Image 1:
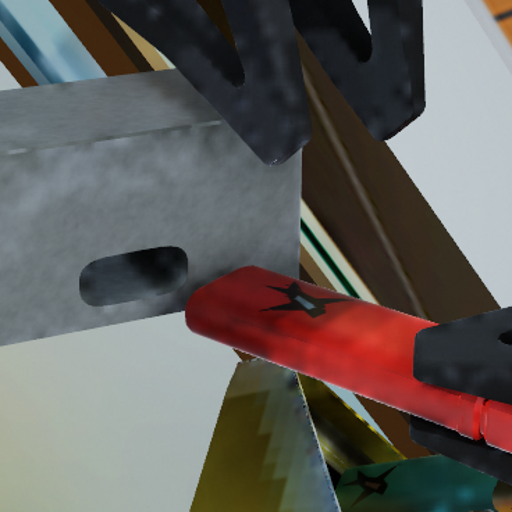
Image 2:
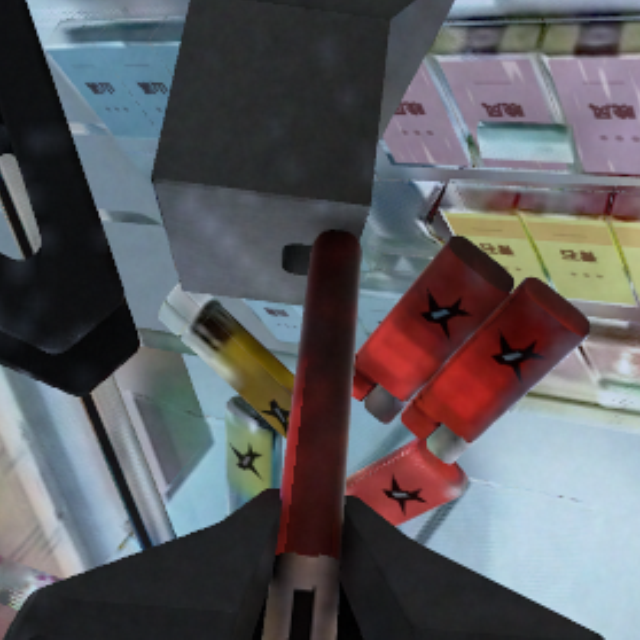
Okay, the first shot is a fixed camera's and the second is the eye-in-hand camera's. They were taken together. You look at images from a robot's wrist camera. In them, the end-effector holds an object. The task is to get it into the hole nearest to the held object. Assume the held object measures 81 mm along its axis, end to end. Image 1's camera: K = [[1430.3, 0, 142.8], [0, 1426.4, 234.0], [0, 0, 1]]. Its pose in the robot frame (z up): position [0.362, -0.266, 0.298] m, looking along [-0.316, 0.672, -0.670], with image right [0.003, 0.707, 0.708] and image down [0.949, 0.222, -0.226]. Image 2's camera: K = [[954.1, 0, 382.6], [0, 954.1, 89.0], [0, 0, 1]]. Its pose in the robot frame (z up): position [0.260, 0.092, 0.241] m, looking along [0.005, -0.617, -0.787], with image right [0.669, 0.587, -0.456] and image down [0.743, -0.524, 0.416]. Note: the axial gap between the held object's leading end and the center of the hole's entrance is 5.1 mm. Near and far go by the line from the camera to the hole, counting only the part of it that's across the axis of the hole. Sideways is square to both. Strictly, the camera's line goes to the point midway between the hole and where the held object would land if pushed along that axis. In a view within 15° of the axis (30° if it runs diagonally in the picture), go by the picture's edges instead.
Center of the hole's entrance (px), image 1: [134, 276]
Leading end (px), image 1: [218, 296]
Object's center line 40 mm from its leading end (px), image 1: [380, 352]
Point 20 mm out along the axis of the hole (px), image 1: [173, 313]
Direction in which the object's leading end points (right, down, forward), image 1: [-0.73, -0.24, 0.64]
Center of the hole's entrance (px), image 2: [306, 261]
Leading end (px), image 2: [334, 265]
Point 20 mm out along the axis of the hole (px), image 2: [293, 352]
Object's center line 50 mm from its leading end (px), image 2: [311, 499]
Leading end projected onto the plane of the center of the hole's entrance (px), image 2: [337, 241]
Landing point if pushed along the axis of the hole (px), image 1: [208, 287]

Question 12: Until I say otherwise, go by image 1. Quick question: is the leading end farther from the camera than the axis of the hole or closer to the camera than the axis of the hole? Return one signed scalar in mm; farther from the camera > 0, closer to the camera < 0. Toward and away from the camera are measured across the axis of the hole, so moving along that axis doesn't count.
+15.2

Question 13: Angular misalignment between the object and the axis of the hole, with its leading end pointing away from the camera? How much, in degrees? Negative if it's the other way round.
-17

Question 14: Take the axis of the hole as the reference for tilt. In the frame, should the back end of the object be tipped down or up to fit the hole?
down

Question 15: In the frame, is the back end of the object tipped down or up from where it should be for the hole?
up

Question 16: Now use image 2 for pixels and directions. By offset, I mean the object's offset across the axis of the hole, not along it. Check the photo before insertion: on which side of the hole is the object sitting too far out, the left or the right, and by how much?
The right, 6.1 mm

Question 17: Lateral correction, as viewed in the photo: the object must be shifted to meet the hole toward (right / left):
Left

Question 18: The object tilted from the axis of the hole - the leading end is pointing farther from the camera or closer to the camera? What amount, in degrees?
Farther, 25 degrees
